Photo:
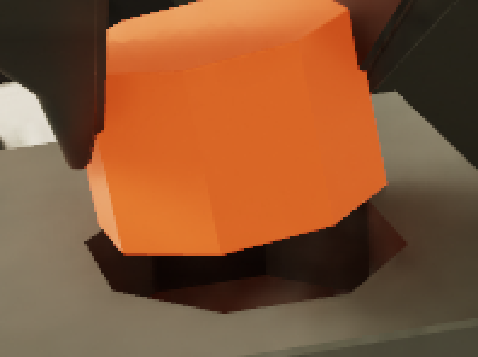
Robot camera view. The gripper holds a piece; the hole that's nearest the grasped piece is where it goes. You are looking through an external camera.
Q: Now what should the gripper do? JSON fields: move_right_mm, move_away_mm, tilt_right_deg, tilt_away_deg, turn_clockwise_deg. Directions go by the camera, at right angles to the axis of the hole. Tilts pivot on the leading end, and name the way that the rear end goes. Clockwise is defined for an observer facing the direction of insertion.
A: {"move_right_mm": 0.1, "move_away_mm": -1.5, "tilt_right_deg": 8, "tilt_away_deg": -6, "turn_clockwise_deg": 0}
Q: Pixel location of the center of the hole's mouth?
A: (243, 243)
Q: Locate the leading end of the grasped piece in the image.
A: (240, 206)
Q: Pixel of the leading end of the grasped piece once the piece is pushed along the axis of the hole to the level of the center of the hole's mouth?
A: (242, 237)
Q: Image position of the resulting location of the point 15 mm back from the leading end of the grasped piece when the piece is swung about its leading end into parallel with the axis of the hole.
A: (233, 76)
